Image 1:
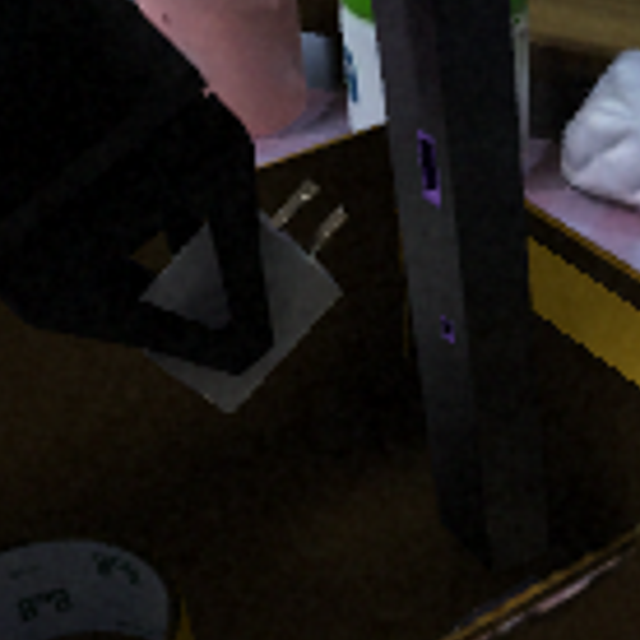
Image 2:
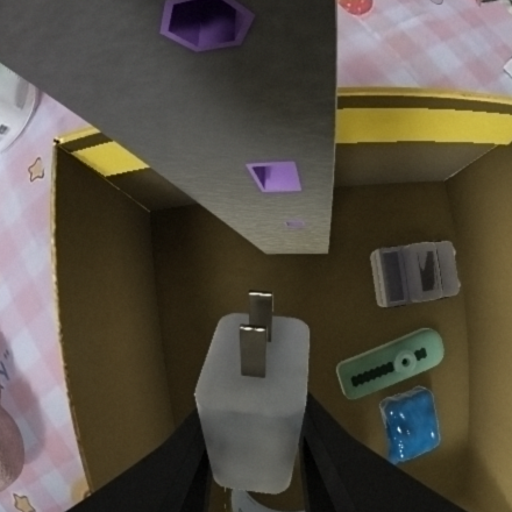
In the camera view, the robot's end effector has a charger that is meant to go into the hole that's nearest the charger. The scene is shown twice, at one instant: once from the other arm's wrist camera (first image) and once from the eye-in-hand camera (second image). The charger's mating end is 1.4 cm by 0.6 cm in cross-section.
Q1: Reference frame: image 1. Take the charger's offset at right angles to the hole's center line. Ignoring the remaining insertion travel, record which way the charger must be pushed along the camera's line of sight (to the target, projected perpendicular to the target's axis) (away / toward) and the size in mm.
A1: Toward, 5.0 mm
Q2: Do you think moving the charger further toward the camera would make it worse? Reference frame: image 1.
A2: No
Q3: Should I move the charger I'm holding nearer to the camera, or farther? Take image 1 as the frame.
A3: I should move it nearer.
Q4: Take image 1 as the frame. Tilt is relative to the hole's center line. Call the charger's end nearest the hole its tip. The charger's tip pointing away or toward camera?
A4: toward
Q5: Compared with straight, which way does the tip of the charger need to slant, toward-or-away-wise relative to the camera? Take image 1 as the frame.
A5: Away from the camera
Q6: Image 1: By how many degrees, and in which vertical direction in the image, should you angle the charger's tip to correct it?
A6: 30° down
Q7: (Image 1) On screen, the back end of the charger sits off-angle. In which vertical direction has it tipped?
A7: Down
